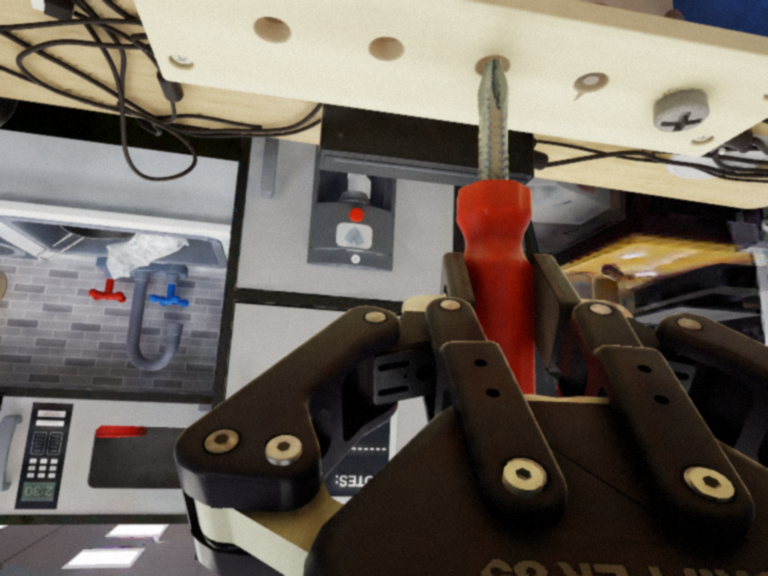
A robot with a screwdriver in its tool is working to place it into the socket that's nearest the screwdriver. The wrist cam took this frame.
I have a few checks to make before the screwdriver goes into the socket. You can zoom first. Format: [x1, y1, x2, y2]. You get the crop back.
[440, 10, 560, 130]
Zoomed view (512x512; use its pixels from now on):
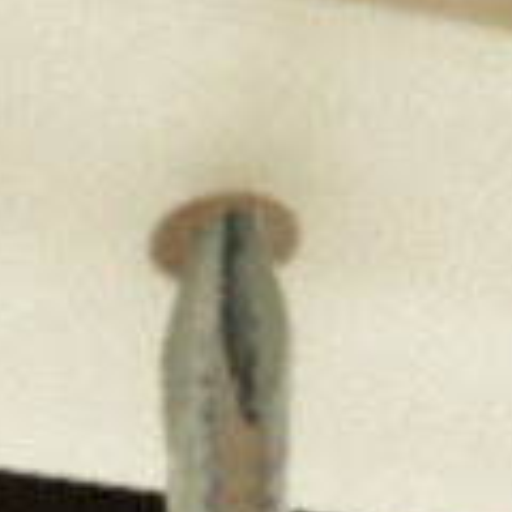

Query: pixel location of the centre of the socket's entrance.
(223, 243)

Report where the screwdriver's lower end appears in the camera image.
(227, 219)

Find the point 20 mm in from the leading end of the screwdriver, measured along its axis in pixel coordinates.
(227, 428)

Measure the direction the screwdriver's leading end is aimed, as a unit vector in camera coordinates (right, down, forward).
[0.05, -0.97, 0.23]

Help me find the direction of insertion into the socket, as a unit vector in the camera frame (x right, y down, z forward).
[0.05, -0.98, 0.22]

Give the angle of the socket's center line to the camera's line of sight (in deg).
54°

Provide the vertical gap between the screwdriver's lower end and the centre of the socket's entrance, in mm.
1.1 mm

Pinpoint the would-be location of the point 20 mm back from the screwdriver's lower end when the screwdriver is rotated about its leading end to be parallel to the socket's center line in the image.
(227, 430)

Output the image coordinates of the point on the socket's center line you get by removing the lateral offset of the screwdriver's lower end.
(223, 253)

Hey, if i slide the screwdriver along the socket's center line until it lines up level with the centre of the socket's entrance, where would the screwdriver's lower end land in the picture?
(227, 208)

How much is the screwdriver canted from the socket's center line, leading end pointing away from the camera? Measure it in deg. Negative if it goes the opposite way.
1

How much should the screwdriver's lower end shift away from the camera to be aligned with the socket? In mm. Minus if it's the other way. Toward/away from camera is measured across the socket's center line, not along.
4.7

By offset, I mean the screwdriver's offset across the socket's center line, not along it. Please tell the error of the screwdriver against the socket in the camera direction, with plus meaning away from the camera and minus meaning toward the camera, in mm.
-4.7 mm
